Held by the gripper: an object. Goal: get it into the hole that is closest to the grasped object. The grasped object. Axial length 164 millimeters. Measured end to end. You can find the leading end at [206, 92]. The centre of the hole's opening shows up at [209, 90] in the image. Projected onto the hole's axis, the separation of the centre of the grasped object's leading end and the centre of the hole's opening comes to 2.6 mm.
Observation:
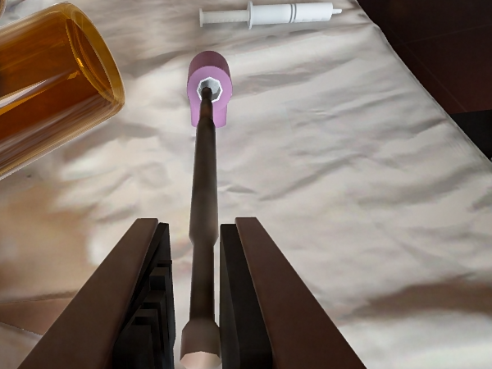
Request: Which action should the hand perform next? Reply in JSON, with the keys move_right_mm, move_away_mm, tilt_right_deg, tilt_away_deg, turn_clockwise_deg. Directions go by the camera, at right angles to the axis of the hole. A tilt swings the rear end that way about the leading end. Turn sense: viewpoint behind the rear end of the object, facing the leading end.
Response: {"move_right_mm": 1.8, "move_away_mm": 0.1, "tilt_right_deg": 1, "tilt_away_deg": 1, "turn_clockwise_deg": 0}
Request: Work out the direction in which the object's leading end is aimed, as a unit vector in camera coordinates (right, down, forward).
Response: [0.01, -0.67, 0.74]
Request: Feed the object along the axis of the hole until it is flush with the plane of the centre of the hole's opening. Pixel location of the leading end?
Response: [206, 90]
